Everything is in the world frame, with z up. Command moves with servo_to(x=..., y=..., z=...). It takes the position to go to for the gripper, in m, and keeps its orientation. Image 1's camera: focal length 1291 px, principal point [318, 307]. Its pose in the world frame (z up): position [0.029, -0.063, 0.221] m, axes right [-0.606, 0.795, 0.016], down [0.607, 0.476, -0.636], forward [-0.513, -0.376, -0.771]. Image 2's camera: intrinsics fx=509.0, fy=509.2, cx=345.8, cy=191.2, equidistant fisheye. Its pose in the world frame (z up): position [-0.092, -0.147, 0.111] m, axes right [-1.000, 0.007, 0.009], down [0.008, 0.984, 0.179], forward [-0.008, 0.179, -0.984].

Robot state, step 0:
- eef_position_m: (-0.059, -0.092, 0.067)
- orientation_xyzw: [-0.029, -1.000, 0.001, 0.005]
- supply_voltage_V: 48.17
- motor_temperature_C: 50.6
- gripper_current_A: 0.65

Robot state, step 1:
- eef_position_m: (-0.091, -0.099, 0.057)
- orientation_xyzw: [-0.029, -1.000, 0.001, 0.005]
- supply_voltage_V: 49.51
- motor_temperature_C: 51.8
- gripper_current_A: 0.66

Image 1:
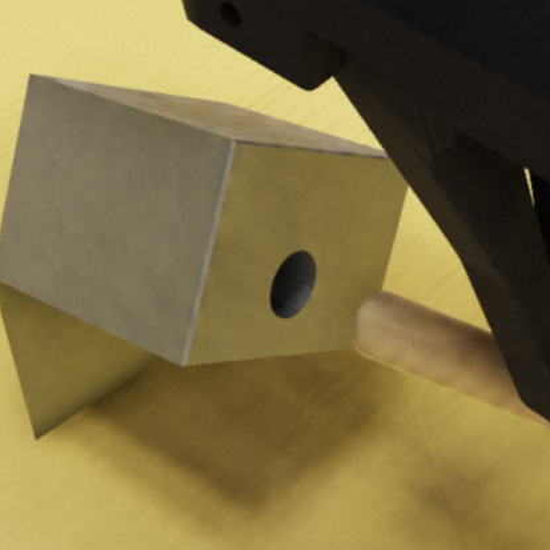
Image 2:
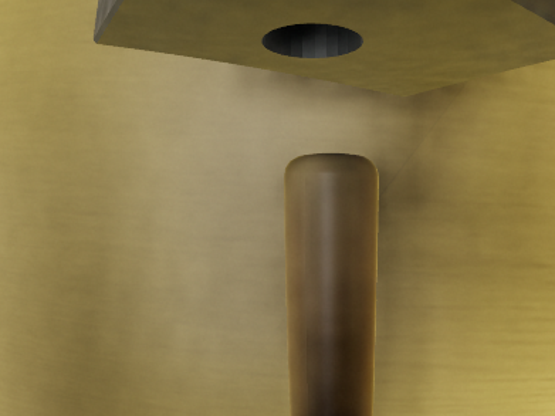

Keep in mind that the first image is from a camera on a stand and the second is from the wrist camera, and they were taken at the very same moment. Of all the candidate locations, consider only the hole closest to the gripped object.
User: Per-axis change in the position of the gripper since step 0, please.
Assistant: (-0.032, -0.007, -0.010)
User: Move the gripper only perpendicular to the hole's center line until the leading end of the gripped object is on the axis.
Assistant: servo_to(x=-0.089, y=-0.100, z=0.061)
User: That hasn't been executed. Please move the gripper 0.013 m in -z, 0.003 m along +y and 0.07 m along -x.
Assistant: servo_to(x=-0.161, y=-0.096, z=0.044)
